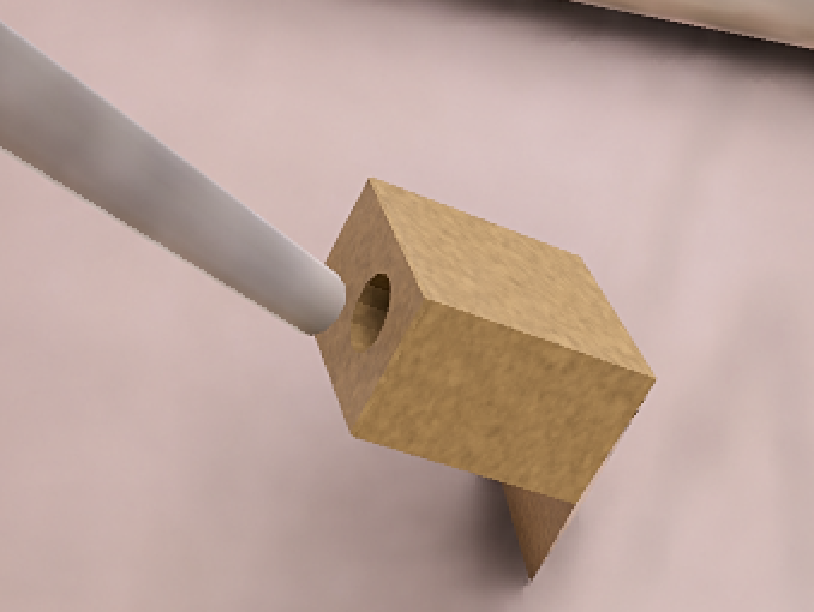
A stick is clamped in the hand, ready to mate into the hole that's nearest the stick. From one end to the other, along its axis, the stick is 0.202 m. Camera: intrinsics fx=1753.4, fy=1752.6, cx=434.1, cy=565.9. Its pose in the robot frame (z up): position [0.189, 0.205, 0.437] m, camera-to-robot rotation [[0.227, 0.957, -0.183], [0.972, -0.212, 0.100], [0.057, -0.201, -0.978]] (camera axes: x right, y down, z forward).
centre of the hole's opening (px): (370, 312)
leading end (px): (318, 303)
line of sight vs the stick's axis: 46°
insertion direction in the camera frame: [0.86, 0.23, 0.46]
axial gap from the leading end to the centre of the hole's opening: 6.7 mm
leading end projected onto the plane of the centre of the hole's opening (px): (368, 320)
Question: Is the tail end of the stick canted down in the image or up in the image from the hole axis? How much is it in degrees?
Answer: up, 11°
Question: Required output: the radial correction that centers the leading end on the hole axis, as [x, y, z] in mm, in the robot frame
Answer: [-0.9, 0.3, 0.0]
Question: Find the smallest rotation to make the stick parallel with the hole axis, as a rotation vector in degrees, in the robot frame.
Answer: [24, -8, 2]
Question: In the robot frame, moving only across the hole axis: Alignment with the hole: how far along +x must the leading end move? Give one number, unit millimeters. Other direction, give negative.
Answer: -0.9
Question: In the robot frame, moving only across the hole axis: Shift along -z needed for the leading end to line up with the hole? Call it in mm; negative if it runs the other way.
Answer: 0.0
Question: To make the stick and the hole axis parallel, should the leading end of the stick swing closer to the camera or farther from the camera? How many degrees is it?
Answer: closer, 23°
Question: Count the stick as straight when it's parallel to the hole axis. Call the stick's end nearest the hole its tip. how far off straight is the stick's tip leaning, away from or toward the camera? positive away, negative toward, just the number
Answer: +23°
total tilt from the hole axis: 26°
